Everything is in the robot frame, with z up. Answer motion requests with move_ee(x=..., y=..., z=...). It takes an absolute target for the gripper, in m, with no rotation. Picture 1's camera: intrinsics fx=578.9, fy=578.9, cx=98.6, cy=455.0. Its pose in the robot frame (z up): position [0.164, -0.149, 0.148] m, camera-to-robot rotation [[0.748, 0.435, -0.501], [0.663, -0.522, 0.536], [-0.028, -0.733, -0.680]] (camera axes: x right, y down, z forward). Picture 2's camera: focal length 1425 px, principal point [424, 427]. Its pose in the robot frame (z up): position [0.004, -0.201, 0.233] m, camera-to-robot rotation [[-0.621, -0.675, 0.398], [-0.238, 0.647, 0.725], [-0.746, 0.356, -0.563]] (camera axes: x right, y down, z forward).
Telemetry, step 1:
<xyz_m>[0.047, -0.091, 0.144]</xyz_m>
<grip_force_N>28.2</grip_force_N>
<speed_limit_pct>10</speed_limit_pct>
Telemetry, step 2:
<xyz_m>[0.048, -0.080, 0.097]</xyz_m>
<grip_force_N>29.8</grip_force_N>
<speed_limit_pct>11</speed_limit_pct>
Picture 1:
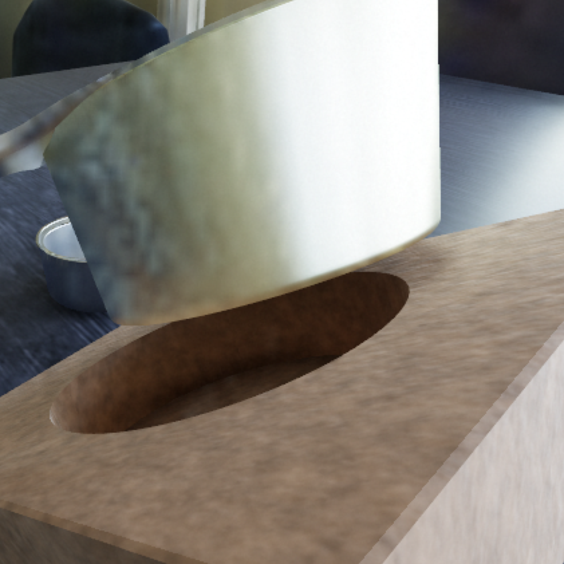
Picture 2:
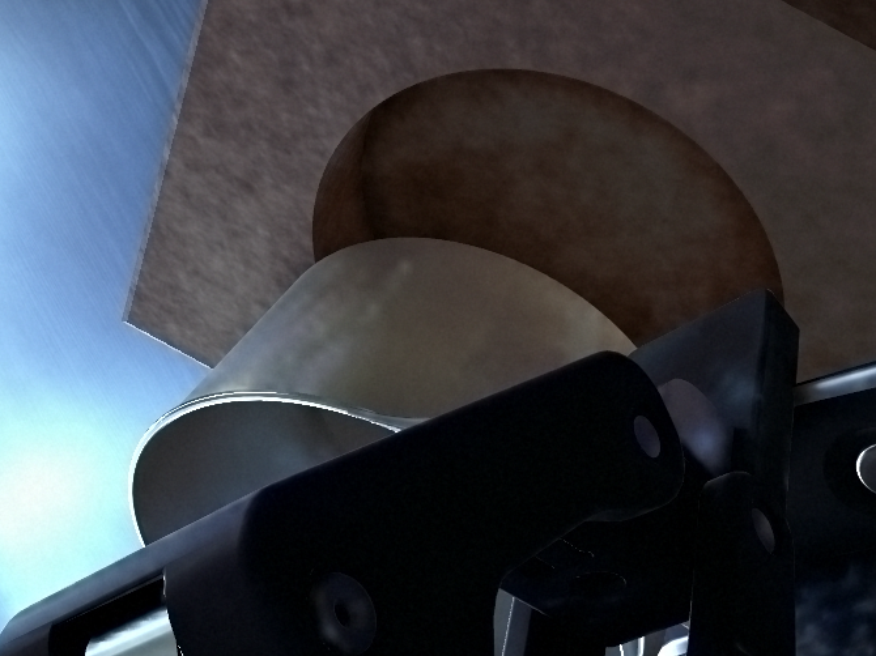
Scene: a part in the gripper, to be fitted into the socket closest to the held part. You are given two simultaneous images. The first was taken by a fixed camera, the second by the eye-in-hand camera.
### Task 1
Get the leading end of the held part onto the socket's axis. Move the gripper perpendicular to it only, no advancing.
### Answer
move_ee(x=0.046, y=-0.104, z=0.096)
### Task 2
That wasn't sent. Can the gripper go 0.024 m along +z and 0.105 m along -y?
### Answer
move_ee(x=0.048, y=-0.185, z=0.121)
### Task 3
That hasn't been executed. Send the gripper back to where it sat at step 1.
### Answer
move_ee(x=0.047, y=-0.091, z=0.144)
